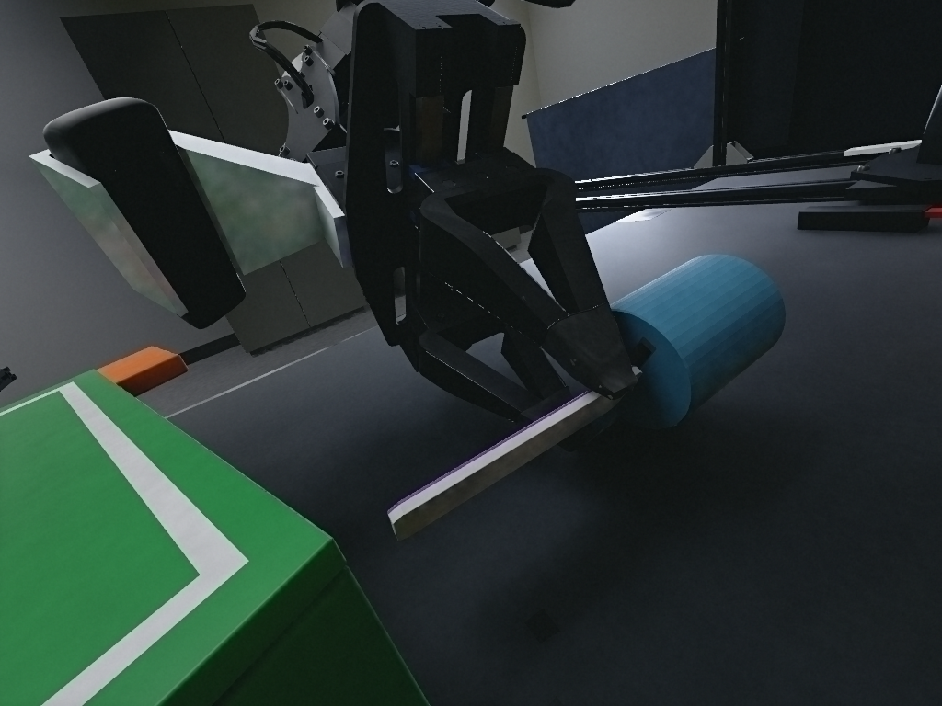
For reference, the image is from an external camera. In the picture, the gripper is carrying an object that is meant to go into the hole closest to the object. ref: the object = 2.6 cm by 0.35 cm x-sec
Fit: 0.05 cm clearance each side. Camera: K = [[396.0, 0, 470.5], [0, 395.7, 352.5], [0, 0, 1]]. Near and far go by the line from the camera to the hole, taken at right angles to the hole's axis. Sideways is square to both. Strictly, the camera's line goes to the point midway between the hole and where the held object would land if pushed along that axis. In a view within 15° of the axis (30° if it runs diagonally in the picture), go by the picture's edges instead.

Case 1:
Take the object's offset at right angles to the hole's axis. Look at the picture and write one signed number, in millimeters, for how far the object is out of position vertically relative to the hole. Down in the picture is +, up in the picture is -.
+3.5 mm
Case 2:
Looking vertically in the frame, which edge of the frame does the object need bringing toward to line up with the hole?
The top edge
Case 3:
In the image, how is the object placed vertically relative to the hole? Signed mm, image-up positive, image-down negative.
-3.5 mm
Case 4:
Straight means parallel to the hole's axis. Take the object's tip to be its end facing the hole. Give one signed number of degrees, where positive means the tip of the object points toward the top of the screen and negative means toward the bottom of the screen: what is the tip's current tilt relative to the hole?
-2.6
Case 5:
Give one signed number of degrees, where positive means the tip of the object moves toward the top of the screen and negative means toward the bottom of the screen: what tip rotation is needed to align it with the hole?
2.6
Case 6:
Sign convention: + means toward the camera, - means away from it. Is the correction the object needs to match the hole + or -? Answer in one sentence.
The correction is +.
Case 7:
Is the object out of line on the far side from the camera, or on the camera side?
On the far side from the camera, 3.8 mm.
